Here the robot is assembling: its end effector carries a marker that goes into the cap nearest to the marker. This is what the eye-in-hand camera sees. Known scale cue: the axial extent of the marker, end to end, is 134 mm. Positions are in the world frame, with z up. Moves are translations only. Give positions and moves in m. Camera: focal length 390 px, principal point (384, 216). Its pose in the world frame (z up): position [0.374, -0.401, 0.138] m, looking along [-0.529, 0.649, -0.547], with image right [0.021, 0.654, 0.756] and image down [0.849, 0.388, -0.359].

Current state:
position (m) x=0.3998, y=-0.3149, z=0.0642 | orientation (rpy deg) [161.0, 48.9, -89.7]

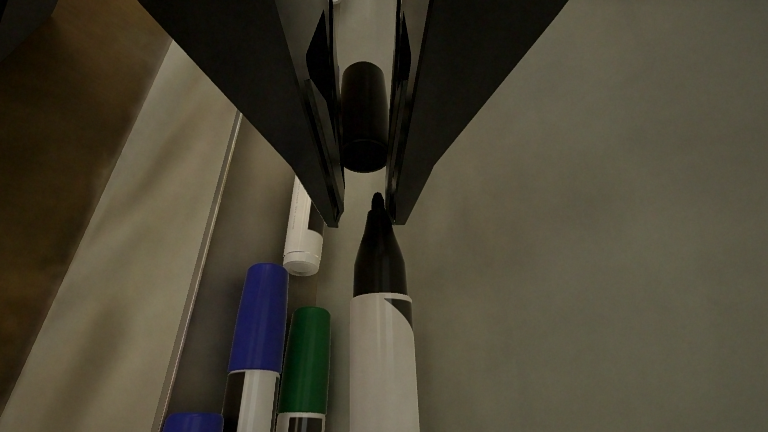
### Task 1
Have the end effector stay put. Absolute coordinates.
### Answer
x=0.3998, y=-0.3149, z=0.0642
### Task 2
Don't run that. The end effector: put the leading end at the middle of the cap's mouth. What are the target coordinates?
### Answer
x=0.3879, y=-0.3200, z=0.0631
